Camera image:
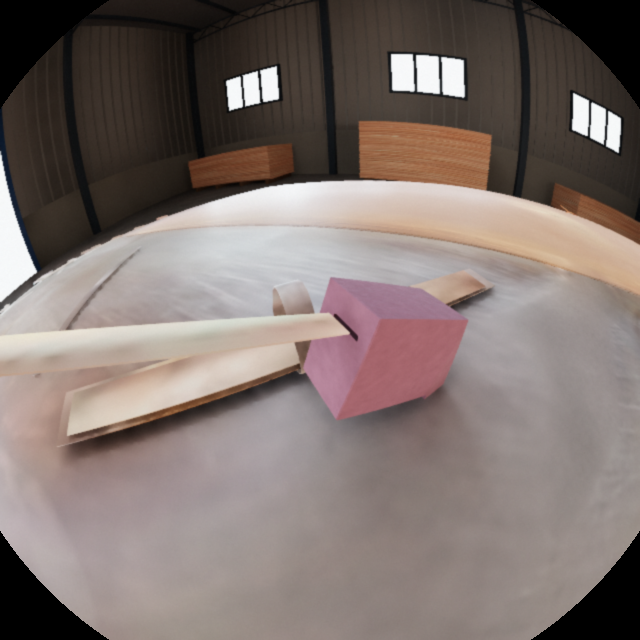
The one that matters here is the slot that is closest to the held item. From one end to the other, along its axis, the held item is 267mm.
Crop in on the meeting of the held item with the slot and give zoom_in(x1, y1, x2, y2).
zoom_in(190, 220, 400, 430)
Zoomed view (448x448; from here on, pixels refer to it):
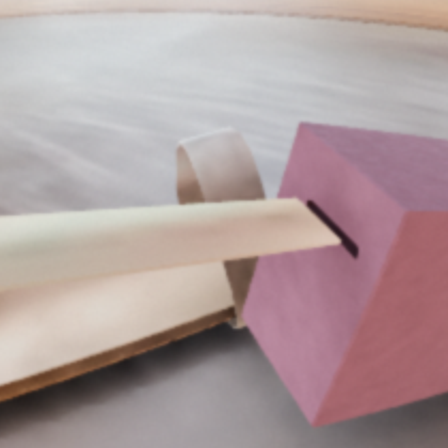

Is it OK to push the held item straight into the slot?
No. Tilt the held item's rear end 5 degrees up in the image and 3 degrees towards the camera, pivoting on its leading end. Shift the held item 0.9 mm down in the image and 1.4 mm away from the camera. Then push it straight in.

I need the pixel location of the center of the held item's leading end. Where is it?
[318, 219]

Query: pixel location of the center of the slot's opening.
[331, 225]

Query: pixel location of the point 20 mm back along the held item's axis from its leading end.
[183, 232]

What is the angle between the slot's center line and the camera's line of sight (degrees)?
54 degrees

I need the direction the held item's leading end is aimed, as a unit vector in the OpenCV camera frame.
[0.88, -0.08, 0.47]

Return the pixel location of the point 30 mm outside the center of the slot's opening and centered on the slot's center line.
[131, 227]

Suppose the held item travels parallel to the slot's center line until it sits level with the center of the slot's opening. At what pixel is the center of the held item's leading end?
[337, 219]

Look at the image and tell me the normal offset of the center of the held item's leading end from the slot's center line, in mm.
1.7 mm
